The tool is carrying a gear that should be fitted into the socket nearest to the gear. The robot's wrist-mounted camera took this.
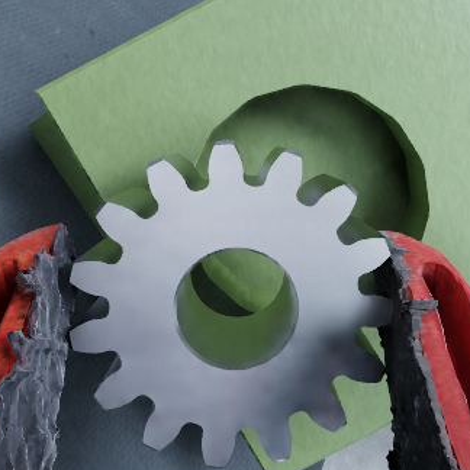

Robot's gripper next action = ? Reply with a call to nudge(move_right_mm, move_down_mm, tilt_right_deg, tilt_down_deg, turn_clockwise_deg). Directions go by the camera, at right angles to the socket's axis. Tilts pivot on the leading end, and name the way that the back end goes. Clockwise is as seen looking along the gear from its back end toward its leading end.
nudge(12.7, -7.8, -1, 6, 0)
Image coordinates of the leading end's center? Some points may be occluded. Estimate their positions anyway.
(237, 270)
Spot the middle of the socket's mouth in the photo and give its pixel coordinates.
(309, 208)
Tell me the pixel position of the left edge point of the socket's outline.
(185, 210)
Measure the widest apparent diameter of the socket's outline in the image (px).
244 px
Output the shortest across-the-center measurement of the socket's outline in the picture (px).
237 px
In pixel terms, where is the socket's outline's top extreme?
(309, 84)
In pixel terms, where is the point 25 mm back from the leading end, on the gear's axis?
(236, 308)
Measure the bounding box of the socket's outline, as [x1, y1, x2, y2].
[187, 84, 429, 323]
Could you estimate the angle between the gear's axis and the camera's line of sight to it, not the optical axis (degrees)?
11 degrees
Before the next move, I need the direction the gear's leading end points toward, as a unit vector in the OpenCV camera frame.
[-0.09, -0.10, 0.99]
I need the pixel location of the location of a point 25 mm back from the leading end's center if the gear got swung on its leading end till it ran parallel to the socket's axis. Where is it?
(234, 327)
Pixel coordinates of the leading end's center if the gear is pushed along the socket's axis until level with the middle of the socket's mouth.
(238, 252)
